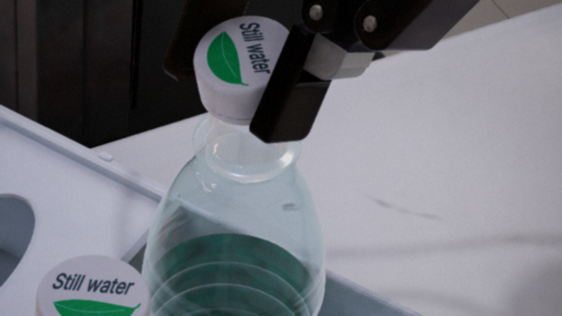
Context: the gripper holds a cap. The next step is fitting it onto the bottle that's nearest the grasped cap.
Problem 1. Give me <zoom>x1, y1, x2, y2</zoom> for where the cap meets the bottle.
<zoom>160, 10, 320, 170</zoom>
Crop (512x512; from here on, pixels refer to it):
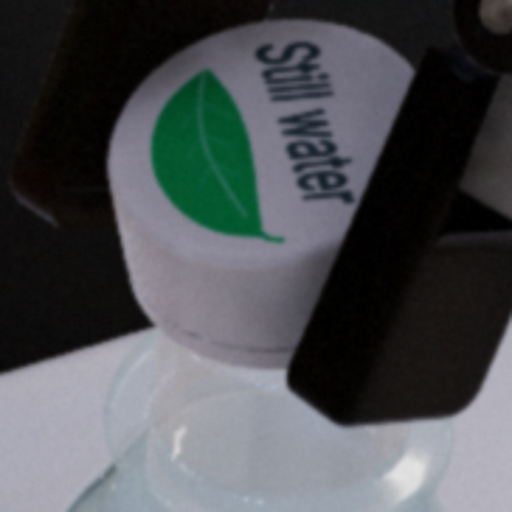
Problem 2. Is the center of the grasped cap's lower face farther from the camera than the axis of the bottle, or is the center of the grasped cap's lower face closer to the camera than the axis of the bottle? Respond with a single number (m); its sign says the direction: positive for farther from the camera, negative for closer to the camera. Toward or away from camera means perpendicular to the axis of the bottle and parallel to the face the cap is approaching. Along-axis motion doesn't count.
0.002
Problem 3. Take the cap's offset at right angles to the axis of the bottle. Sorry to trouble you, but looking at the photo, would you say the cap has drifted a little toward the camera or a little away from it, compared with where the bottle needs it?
away
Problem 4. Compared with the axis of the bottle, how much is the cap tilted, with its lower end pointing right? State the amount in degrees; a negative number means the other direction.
13
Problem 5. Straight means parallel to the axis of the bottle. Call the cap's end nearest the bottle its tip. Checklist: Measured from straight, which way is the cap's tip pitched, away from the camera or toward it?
The tip is pitched 9° away from the camera.
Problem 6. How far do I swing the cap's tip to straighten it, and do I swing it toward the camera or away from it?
9°, toward the camera
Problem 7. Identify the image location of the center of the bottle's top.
(291, 304)
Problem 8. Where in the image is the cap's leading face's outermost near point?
(287, 371)
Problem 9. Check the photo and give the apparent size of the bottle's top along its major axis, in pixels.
260
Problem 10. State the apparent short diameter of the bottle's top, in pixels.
174
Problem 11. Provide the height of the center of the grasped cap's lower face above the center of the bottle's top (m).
0.007
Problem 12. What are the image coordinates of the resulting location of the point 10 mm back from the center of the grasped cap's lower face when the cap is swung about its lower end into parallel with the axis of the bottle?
(302, 163)
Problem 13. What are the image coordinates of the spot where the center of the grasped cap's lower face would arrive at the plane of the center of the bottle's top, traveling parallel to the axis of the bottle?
(290, 291)
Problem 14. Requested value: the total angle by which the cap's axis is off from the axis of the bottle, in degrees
15
